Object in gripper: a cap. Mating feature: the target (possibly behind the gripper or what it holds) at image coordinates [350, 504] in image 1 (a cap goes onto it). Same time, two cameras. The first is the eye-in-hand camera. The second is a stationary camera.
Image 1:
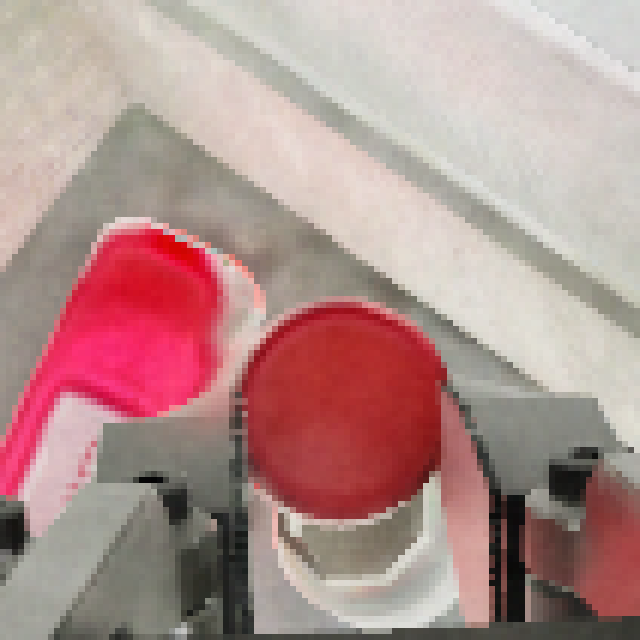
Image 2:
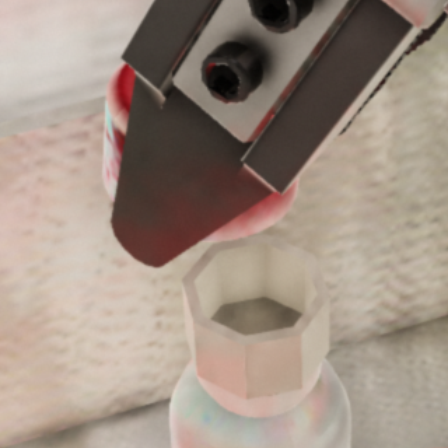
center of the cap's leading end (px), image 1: (338, 420)
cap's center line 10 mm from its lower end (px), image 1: (340, 411)
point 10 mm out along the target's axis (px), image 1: (341, 494)
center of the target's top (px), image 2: (255, 287)
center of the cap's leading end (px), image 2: (199, 179)
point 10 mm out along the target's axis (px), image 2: (253, 229)
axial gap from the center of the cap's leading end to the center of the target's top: 14.1 mm
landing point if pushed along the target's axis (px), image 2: (204, 262)
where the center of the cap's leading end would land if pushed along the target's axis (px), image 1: (351, 438)
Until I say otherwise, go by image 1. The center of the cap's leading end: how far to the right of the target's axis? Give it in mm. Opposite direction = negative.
0.2
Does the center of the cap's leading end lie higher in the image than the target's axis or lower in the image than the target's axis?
higher
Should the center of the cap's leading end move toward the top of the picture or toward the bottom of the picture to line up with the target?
down
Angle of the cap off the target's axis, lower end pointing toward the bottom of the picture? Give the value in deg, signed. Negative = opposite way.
-3
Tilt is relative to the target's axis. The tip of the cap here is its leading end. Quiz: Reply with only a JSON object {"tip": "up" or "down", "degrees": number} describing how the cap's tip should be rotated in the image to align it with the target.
{"tip": "down", "degrees": 3}
